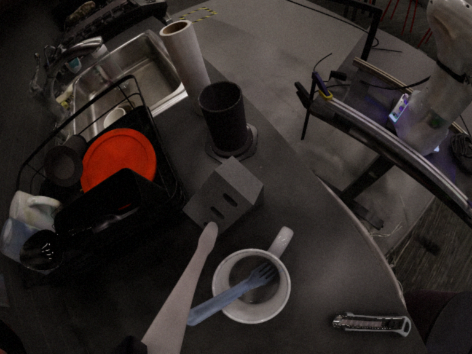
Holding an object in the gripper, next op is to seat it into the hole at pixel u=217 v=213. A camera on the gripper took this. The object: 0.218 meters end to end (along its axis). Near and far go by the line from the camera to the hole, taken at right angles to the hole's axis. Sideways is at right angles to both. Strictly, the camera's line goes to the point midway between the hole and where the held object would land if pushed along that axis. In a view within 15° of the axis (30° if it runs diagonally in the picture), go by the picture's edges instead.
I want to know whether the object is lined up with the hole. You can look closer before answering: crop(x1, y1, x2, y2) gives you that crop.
crop(170, 180, 270, 280)
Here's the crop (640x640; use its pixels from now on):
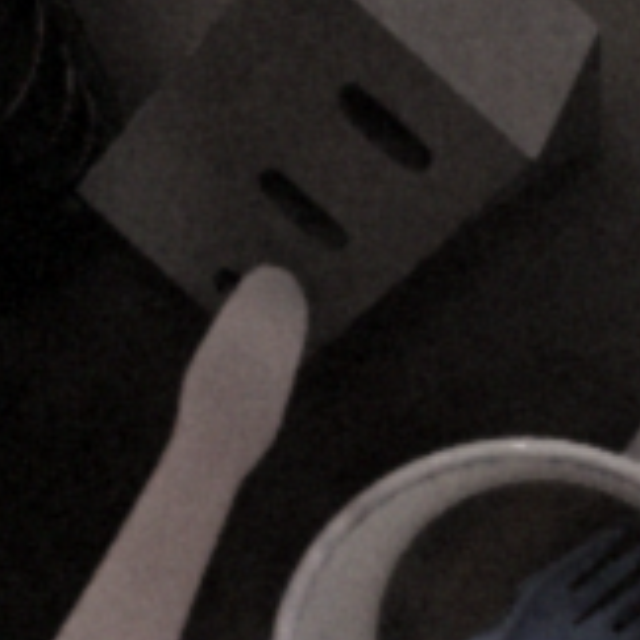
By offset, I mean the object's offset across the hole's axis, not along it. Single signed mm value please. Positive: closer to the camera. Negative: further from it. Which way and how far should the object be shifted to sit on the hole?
7.7
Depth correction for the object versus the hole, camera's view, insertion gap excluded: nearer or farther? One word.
nearer
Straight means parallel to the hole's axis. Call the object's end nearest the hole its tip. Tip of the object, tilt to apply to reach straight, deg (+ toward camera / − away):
23°
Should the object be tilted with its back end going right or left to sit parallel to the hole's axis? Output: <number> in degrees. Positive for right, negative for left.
-4
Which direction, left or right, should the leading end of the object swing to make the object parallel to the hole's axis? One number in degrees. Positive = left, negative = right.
-4
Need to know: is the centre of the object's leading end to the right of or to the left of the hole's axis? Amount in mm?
right, 4.9 mm
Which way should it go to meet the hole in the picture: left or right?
Left
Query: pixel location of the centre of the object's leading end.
[287, 276]
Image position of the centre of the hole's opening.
[301, 211]
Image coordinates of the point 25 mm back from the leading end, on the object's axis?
[268, 320]
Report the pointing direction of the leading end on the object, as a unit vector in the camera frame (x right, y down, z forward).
[0.02, -0.06, 1.00]
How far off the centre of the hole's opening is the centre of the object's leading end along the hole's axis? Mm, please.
8.1 mm
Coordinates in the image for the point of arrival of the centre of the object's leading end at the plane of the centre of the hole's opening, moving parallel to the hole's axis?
[303, 253]
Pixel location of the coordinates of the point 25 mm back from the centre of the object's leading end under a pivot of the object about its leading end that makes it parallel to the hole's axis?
[228, 356]
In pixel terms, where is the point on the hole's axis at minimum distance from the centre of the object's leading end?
[284, 233]
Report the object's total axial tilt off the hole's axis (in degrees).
24°
